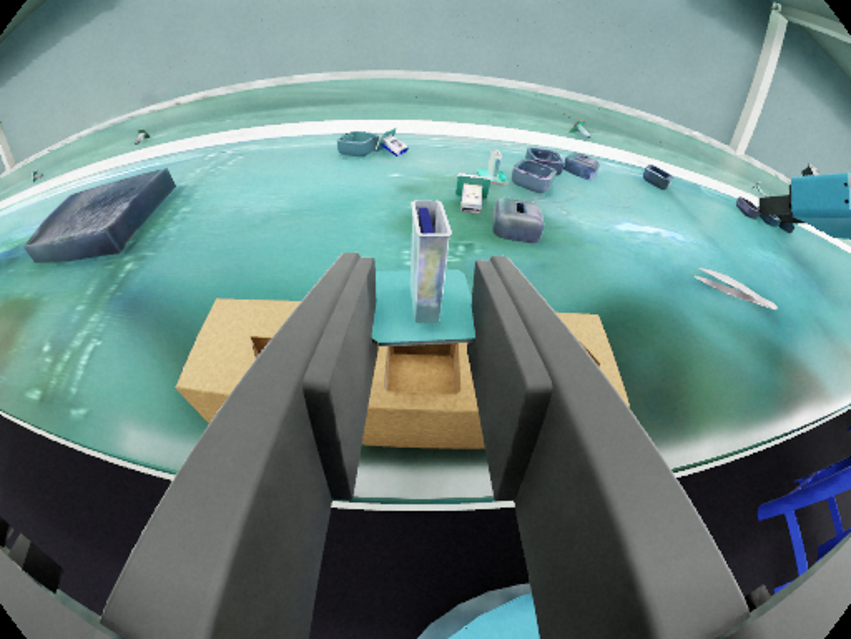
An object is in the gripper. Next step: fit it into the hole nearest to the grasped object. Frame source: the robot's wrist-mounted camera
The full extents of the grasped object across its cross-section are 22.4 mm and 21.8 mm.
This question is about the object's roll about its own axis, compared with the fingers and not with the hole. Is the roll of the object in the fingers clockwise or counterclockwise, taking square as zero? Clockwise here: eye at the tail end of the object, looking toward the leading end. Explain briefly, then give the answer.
Across its leading end, its midline runs from (372, 311) to (470, 308)
Square in the fingers, that would run from (372, 308) to (471, 311)
So it's rolled about 6° counterclockwise
Answer: Counterclockwise
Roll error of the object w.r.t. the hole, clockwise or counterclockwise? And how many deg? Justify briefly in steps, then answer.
Across its leading end, its midline runs from (372, 311) to (470, 308)
Matched to the hole, that would run from (372, 307) to (471, 312)
So it's rolled about 7° counterclockwise
Answer: Counterclockwise, 7°
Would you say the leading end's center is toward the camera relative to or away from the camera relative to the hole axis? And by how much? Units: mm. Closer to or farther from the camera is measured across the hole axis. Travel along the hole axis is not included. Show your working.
Leading end at (422, 309), hole at (422, 360)
Gap along the axis ≈ 34.1 mm
Pushed straight in, it lands at (417, 388)
Its miss has a component of 28.6 px toward the camera
Scale that way ≈ 2.77 px/mm
Offset = 28.6 / 2.77 = 10.3 mm
Answer: Toward, 10.3 mm
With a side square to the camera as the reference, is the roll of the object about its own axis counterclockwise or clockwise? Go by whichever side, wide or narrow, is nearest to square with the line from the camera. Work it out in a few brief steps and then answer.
Across its leading end, its midline runs from (372, 311) to (470, 308)
Square to the camera, that would run from (372, 306) to (471, 313)
So it's rolled about 8° counterclockwise
Answer: Counterclockwise
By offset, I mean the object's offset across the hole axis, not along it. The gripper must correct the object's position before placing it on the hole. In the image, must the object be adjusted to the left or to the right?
To the right
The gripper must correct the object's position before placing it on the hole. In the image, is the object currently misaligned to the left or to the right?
To the left
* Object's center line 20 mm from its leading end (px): (427, 230)
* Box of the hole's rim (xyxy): [383, 329, 461, 394]
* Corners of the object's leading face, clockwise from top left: (372, 279), (461, 277), (481, 346), (372, 351)
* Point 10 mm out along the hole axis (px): (424, 340)
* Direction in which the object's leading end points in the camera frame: [-0.05, 0.71, 0.70]
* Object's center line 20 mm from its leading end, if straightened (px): (427, 234)
